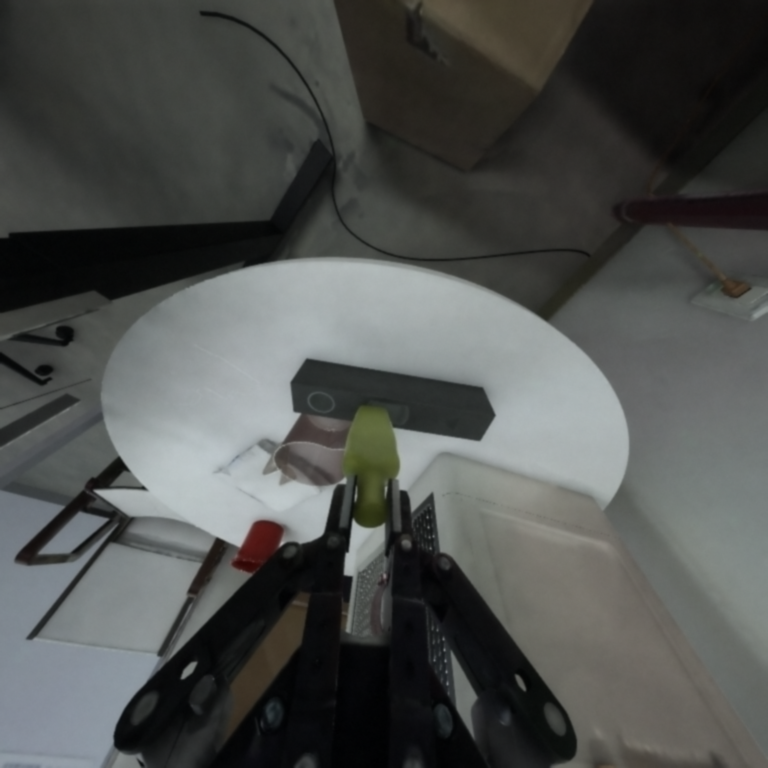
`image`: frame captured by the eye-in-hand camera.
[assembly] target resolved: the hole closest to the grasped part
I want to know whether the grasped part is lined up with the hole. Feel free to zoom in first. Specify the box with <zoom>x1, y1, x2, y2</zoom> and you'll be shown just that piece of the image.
<zoom>270, 350, 500, 580</zoom>
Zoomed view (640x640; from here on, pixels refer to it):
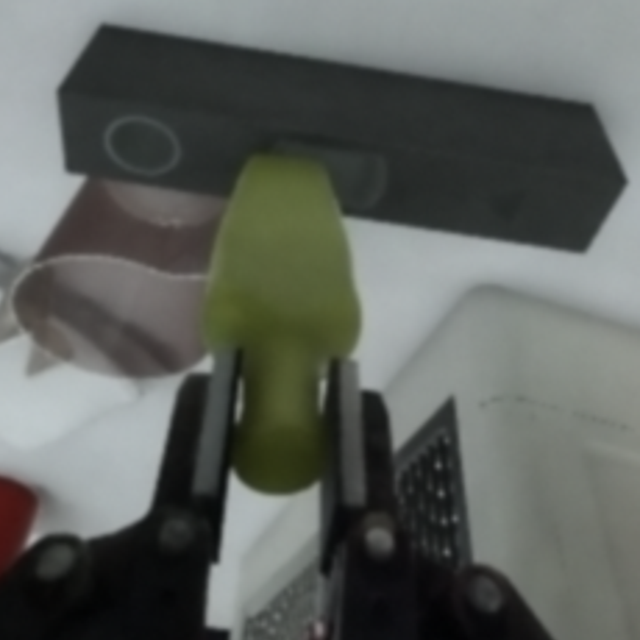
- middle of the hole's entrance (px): (325, 175)
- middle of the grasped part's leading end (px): (283, 183)
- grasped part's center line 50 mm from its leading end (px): (283, 261)
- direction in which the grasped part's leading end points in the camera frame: [-0.04, -0.36, 0.93]
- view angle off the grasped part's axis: 29 degrees
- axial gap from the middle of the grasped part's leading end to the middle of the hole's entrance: 5.9 mm
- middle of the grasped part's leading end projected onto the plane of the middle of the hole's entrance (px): (285, 172)
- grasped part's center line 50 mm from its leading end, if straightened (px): (266, 292)
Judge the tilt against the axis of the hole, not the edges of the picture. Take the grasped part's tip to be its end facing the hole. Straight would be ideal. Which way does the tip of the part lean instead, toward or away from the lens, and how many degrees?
Away from the lens, 16°
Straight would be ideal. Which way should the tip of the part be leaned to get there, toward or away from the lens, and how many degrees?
Toward the lens, 16°
